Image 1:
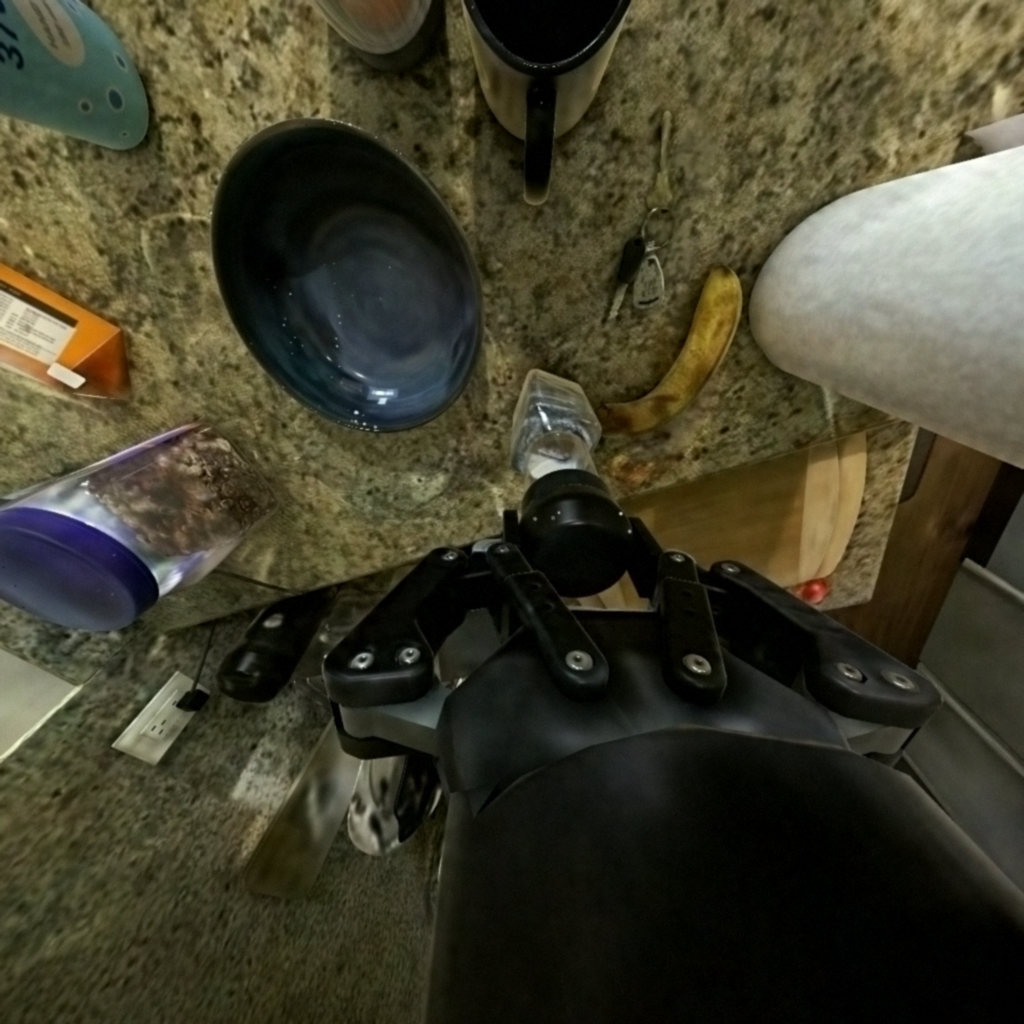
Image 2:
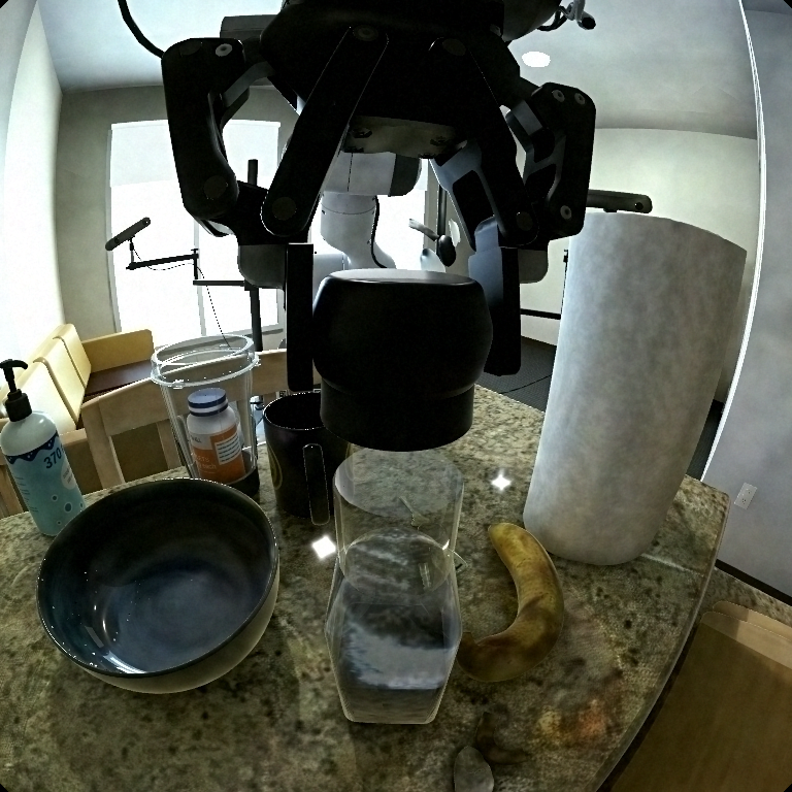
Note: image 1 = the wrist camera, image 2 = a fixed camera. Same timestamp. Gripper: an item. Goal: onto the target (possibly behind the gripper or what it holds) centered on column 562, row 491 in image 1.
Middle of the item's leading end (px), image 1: (566, 508)
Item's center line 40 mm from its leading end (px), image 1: (576, 561)
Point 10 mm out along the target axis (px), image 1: (564, 501)
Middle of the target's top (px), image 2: (398, 475)
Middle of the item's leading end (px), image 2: (396, 411)
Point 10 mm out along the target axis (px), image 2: (399, 450)
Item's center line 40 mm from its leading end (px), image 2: (402, 282)
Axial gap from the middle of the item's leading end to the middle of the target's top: 22 mm
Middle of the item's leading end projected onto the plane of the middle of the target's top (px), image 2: (395, 470)
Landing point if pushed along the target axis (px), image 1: (562, 487)
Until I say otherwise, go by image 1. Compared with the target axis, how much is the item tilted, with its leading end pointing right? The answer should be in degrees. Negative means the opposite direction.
0
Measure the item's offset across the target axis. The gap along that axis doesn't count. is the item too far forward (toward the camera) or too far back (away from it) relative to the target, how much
too far forward, 3 mm
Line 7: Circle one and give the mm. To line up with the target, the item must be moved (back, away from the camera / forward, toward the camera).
Back, away from the camera, 3 mm
